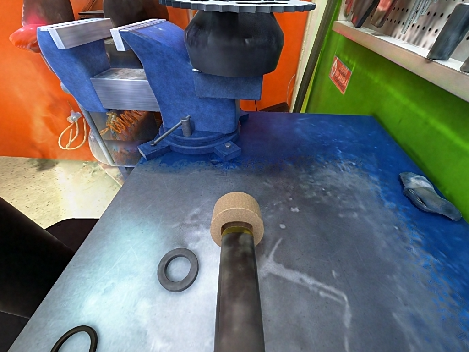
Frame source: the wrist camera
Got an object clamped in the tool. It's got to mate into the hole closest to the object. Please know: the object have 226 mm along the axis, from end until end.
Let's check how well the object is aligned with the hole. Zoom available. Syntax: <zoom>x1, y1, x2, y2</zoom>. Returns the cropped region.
<zoom>160, 162, 350, 352</zoom>
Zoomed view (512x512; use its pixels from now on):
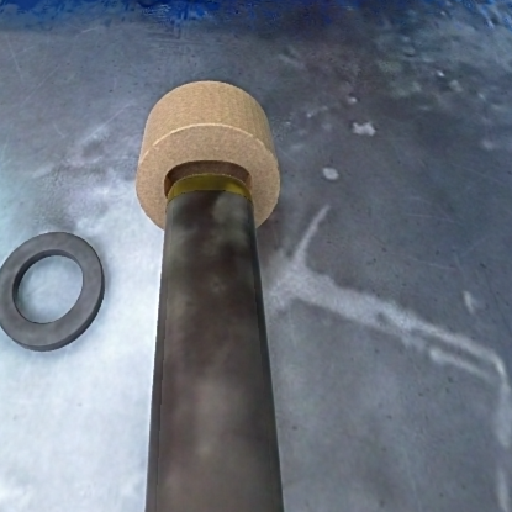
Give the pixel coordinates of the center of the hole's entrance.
[208, 187]
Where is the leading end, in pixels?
[209, 193]
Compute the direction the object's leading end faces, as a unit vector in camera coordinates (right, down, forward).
[0.00, -0.38, 0.93]
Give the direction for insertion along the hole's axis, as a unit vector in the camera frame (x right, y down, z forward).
[0.00, -0.37, 0.93]
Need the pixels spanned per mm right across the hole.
2.8
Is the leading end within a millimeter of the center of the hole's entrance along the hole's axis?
Yes
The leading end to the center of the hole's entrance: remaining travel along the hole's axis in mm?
0 mm
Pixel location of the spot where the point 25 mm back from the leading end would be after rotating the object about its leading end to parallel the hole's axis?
[210, 245]
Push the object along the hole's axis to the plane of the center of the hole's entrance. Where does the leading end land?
[209, 193]
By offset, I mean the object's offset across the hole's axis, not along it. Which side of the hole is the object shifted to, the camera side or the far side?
The far side, 3 mm.
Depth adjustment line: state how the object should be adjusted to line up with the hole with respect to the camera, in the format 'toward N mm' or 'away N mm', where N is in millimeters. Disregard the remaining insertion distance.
toward 3 mm
